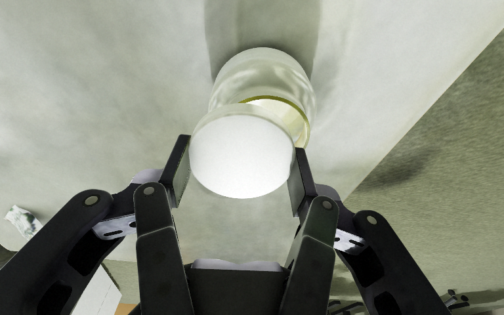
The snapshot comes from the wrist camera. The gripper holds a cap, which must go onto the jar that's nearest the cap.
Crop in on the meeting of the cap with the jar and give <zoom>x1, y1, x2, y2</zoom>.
<zoom>140, 20, 360, 240</zoom>
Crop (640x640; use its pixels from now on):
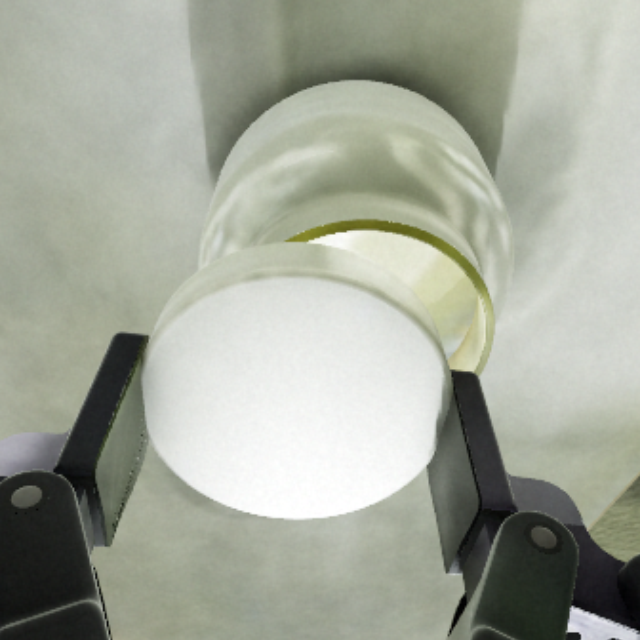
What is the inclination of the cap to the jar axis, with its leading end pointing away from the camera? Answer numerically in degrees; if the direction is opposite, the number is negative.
4.4
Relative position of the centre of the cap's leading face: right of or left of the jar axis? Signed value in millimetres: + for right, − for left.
-14
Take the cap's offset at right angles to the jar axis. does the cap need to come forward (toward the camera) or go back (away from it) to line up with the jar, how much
forward, 4 mm
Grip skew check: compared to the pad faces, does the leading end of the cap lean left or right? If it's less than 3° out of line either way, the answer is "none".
none
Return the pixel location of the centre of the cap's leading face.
(297, 379)
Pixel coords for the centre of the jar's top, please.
(359, 348)
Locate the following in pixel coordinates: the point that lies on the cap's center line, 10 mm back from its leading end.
(296, 407)
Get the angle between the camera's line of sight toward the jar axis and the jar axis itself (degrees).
37.3
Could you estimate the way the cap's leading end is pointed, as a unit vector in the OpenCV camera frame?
[-0.01, -0.61, 0.79]
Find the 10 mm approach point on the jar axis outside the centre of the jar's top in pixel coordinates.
(361, 376)
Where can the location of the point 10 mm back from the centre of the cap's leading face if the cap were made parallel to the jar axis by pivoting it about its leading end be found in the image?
(295, 410)
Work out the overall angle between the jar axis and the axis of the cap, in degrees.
4.5
